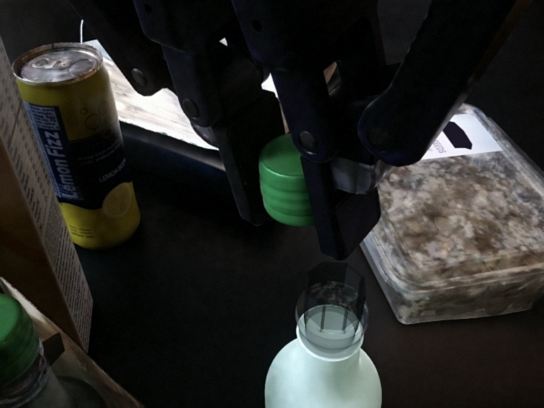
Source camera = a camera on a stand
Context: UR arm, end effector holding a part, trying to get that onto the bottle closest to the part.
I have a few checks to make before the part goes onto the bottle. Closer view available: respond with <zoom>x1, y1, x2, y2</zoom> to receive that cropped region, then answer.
<zoom>170, 130, 420, 380</zoom>
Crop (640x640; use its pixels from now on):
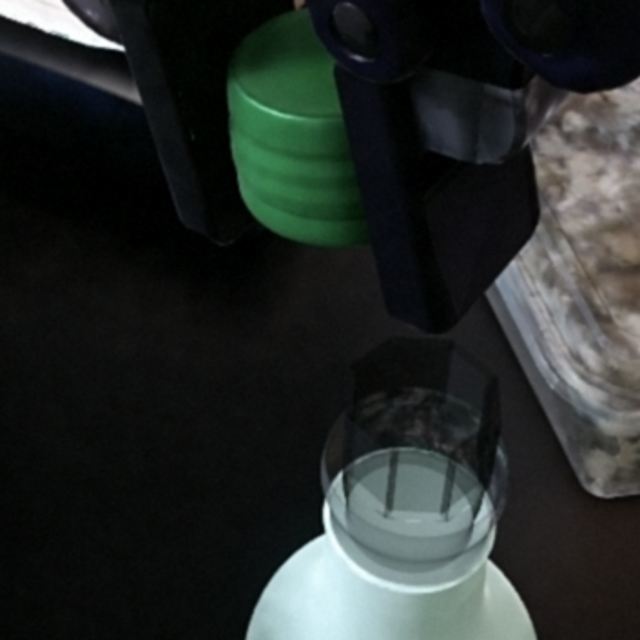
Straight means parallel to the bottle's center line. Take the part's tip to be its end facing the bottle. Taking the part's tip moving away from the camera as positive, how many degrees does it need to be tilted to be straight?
4°
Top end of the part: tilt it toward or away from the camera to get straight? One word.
toward
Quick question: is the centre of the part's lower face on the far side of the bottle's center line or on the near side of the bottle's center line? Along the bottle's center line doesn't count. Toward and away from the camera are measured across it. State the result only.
Far side
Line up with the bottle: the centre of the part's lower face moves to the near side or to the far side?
Near side
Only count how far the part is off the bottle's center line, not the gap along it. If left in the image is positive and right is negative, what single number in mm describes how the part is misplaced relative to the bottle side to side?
+11.5 mm
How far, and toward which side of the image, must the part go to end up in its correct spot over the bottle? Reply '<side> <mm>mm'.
right 11.5mm
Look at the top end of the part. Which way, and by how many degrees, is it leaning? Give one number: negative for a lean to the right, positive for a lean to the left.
+6°
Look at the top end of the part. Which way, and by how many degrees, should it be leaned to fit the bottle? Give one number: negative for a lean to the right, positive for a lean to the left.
-6°
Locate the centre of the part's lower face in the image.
(347, 182)
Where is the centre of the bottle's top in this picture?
(423, 394)
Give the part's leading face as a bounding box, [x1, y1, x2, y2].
[240, 120, 456, 253]
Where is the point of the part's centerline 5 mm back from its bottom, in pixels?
(344, 148)
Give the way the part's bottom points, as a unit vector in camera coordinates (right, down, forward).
[0.10, 0.79, 0.61]
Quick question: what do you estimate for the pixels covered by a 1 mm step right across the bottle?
7.8
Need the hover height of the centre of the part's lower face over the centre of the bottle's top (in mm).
31.7 mm
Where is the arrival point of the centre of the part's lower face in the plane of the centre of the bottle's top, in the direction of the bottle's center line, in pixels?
(338, 360)
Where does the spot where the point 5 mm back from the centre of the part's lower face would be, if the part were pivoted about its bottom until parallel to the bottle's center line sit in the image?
(349, 150)
